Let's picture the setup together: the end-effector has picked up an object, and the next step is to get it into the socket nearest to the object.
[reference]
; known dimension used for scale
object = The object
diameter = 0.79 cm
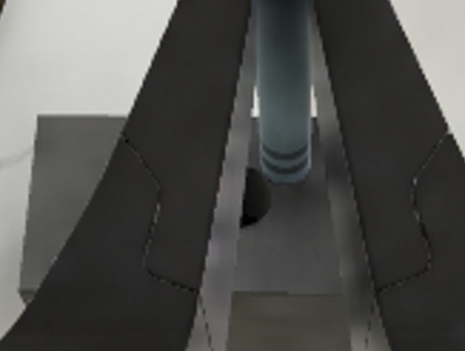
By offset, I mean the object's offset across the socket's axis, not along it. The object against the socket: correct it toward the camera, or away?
toward the camera
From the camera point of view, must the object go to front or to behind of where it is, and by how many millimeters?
To front, 2.2 mm
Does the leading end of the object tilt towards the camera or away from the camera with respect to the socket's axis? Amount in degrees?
0°
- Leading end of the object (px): (285, 167)
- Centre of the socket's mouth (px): (238, 196)
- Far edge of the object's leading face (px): (284, 146)
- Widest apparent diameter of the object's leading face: 46 px
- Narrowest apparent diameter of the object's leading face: 42 px
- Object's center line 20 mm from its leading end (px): (284, 109)
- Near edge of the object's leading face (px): (287, 188)
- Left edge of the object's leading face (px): (262, 168)
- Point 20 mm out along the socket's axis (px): (232, 142)
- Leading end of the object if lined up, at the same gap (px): (236, 183)
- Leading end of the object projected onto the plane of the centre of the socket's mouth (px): (286, 180)
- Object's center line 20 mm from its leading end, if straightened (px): (284, 109)
